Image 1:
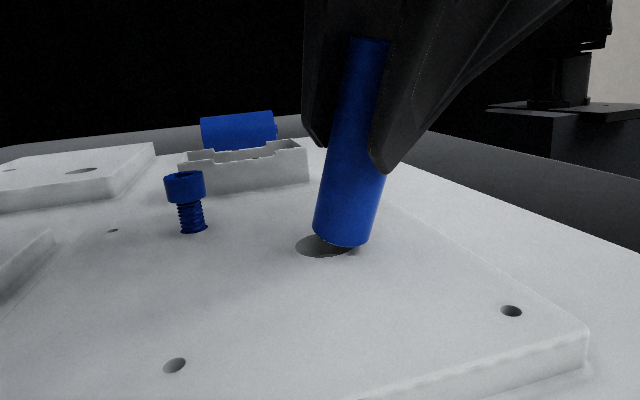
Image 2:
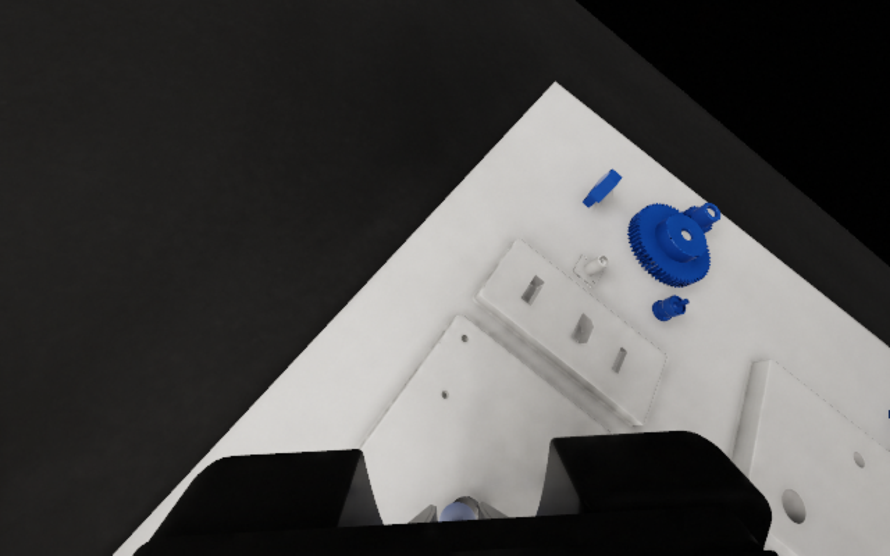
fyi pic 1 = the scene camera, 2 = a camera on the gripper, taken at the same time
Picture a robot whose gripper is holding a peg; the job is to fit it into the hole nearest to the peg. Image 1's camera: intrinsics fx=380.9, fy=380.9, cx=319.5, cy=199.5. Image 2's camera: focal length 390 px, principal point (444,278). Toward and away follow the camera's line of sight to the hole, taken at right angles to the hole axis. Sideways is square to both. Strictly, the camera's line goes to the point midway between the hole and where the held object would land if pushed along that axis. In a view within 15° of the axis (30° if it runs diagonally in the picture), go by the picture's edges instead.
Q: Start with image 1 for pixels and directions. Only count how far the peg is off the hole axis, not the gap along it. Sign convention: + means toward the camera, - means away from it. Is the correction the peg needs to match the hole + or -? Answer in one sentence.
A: The correction is -.

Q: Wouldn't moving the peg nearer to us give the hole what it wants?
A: No

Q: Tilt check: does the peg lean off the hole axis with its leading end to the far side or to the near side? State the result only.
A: far side

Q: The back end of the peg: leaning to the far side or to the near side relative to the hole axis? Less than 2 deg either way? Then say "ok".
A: near side

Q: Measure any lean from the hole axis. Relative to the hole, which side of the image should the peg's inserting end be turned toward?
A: Right

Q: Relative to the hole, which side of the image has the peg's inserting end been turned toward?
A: Left
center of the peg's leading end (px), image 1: (340,231)
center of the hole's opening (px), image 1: (325,243)
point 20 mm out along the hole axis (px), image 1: (318,175)
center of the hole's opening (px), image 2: (465,519)
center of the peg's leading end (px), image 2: (457,523)
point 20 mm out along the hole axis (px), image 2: (483,527)
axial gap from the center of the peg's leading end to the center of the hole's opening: 4.5 mm
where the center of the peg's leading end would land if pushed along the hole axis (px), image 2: (454,521)
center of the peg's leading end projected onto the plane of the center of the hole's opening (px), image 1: (341,246)

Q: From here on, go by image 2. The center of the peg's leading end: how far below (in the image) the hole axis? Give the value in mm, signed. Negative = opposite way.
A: 2.8
